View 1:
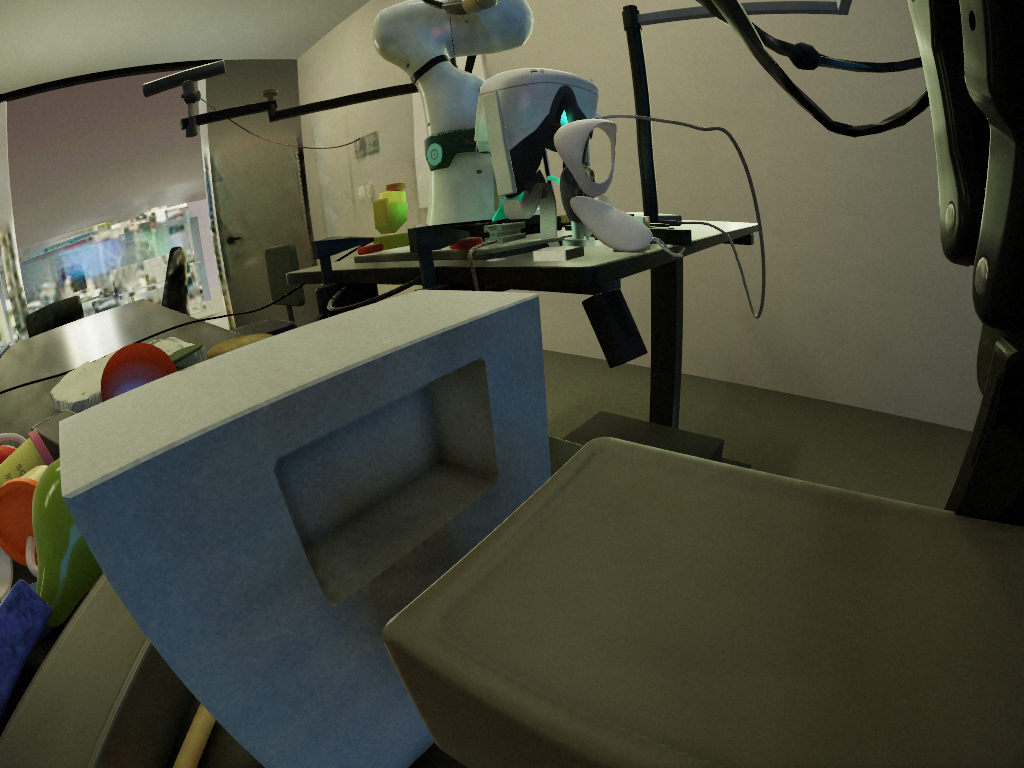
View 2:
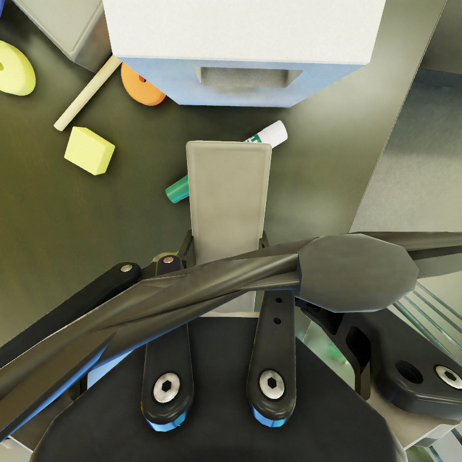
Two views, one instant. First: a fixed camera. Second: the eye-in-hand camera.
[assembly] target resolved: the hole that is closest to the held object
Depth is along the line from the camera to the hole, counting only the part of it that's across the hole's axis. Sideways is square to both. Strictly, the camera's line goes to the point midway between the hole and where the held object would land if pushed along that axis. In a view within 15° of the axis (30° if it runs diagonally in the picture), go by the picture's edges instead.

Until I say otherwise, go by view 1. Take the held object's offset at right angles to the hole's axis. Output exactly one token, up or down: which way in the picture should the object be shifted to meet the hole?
up

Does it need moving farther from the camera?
Yes.
